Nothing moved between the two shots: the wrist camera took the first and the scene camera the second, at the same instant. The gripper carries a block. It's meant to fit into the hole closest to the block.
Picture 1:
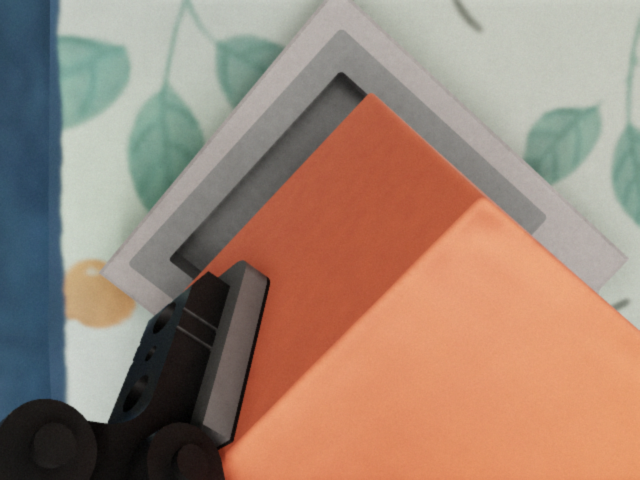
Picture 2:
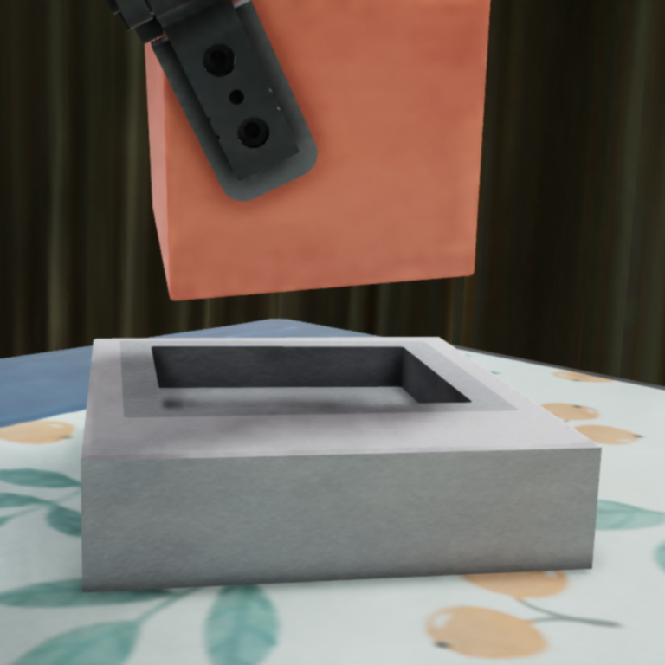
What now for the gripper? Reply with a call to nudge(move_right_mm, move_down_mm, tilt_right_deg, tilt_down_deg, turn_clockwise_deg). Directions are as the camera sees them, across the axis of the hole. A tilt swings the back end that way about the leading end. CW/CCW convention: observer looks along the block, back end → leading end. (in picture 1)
nudge(-2.2, -2.9, -7, -13, 1)
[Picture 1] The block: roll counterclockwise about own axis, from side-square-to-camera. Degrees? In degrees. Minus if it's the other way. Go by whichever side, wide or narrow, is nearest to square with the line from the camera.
+24
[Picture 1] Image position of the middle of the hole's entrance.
(339, 240)
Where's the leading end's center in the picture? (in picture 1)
(360, 281)
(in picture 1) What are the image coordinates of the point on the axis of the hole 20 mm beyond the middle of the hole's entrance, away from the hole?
(346, 255)
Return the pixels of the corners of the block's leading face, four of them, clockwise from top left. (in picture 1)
(361, 82), (546, 251), (360, 436), (161, 313)
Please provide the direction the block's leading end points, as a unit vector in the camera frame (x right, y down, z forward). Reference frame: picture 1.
[-0.17, -0.41, 0.90]
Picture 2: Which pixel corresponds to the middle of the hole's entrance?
(297, 371)
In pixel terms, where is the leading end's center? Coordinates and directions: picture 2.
(300, 240)
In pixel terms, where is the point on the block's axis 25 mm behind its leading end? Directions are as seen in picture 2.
(298, 145)
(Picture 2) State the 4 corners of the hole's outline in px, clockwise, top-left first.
(151, 346), (401, 345), (473, 402), (160, 407)
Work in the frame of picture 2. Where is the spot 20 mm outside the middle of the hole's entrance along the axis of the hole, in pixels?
(299, 297)
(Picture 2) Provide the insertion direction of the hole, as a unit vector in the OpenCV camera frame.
[-0.03, 0.98, 0.18]
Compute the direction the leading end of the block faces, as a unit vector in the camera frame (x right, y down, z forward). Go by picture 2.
[0.01, 0.91, 0.42]
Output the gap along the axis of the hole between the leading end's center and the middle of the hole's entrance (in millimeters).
35.7 mm
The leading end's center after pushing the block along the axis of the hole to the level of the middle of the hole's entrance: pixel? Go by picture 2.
(296, 374)
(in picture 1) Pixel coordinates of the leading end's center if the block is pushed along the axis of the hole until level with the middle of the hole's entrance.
(347, 249)
